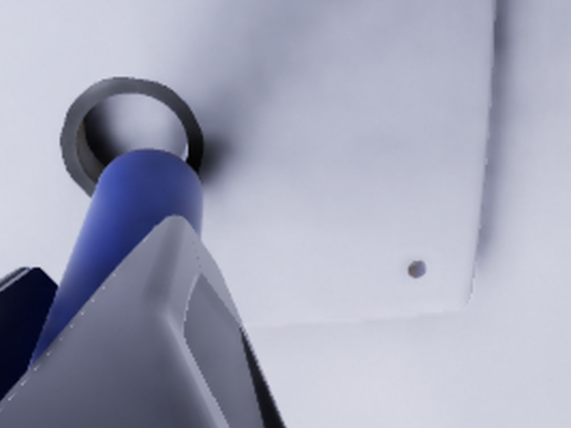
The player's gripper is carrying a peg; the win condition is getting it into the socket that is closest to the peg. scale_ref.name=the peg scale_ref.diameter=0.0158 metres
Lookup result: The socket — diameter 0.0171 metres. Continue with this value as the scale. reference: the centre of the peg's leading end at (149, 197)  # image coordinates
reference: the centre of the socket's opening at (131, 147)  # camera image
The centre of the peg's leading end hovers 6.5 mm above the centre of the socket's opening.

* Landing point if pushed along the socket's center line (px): (153, 179)
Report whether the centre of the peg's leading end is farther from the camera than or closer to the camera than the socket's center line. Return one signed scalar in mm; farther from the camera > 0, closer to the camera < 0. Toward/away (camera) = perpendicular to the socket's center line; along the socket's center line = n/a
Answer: 4.4
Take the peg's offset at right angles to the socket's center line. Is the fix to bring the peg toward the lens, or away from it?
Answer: Toward the lens, 4.4 mm.
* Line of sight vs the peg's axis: 26°
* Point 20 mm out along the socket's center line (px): (115, 203)
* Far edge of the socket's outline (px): (120, 196)
